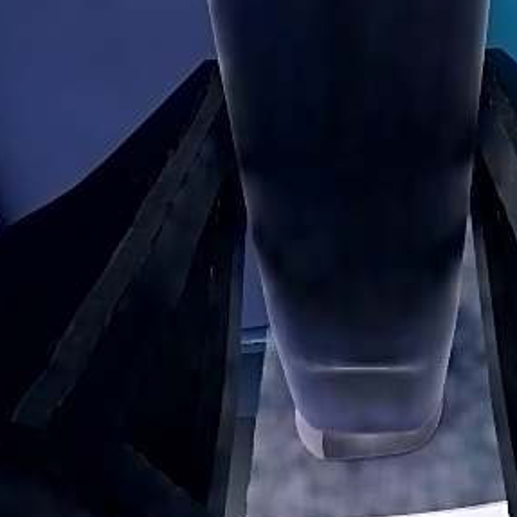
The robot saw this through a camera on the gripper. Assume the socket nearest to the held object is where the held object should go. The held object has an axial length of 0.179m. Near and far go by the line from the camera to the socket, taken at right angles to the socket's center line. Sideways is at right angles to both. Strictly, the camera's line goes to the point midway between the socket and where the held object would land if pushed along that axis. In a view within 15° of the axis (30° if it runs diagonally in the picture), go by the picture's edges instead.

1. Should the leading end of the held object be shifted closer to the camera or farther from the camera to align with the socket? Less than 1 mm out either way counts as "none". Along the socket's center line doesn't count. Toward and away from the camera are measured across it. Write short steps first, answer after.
Leading end at [366, 381], socket at [367, 404]
Gap along the axis ≈ 6.3 mm
Pushed straight in, it lands at [374, 392]
Its miss has a component of 7.0 px farther from the camera
Scale that way ≈ 3.54 px/mm
Offset = 7.0 / 3.54 = 2.0 mm
Answer: Closer
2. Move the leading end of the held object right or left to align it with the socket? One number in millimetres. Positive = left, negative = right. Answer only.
+2.9
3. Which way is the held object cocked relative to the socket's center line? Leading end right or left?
Left
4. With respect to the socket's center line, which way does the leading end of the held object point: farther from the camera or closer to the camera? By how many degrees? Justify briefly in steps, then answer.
Leading end at [366, 381]
50 mm back along its center line: [361, 281]
If it were straight, that would be at [288, 260]
The difference has a component of 46.9 px closer to the camera
At about 4.2 px/mm, that's 46.9 / 4.2 = 11.2 mm
Its tail end leans asin(11.2 / 50) = 13° that way, so its leading end points farther from the camera
Answer: Farther, 13 degrees
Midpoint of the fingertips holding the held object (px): [355, 90]
